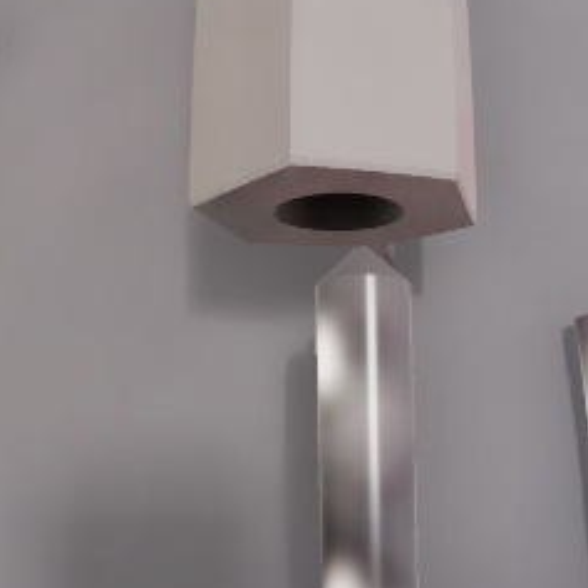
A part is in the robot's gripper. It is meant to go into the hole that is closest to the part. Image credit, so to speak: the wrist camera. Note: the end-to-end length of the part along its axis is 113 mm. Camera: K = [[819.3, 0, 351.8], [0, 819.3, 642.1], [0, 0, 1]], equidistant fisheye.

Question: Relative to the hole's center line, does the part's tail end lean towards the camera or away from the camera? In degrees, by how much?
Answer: 0°

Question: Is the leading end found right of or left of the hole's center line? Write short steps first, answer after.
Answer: Leading end at [362, 247], hole at [338, 213]
Gap along the axis ≈ 3.7 mm
Pushed straight in, it lands at [361, 207]
Its miss has a component of 22.8 px right
Scale that way ≈ 11.56 px/mm
Offset = 22.8 / 11.56 = 2.0 mm
Final answer: Right

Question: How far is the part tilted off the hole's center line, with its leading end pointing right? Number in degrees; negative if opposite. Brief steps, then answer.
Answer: Leading end at [362, 247]
20 mm back along its center line: [367, 476]
If it were straight, that would be at [363, 476]
The difference has a component of 3.9 px right
At about 11.81 px/mm, that's 3.9 / 11.81 = 0.3 mm
Its tail end leans asin(0.3 / 20) = 1° that way, so its leading end points left
Final answer: -1

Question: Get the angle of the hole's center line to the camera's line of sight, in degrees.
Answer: 72

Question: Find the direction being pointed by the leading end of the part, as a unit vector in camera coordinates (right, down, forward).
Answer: [-0.02, -0.98, -0.21]

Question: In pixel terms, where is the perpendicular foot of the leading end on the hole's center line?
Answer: [339, 252]

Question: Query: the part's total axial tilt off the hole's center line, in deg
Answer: 1
